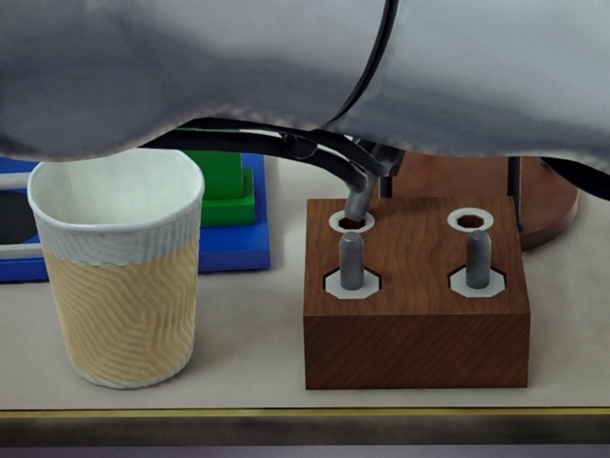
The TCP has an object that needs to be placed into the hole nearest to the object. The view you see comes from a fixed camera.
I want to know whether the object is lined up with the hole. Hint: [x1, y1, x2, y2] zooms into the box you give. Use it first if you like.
[280, 130, 410, 260]
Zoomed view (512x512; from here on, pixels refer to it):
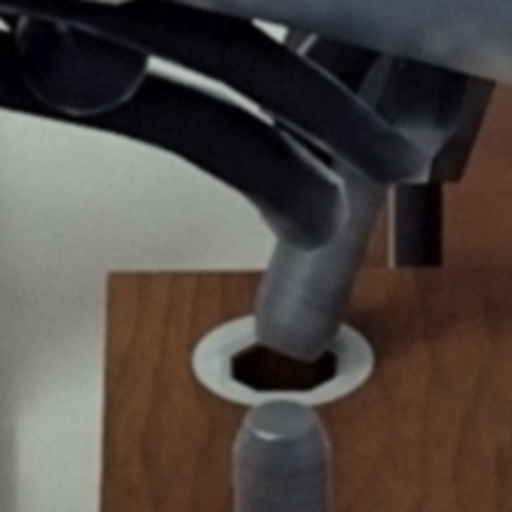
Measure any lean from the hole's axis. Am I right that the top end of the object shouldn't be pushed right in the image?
Yes
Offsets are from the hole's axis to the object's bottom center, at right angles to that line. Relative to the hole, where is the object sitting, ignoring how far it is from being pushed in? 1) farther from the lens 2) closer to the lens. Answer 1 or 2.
2
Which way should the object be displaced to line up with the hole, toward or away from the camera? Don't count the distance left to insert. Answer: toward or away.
away
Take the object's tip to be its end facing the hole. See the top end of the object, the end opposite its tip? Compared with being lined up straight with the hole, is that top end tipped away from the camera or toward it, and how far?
Away from the camera, 23 degrees.
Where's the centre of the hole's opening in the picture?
[283, 359]
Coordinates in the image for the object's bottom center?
[284, 350]
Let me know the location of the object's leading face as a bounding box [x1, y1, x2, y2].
[249, 336, 319, 363]
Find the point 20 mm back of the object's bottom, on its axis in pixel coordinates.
[345, 181]
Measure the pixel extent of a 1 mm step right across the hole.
9.0
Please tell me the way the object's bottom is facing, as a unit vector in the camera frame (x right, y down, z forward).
[-0.33, 0.93, 0.15]
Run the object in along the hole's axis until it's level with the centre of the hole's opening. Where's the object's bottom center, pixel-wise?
[284, 368]
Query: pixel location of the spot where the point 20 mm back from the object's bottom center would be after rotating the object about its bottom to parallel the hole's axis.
[282, 194]
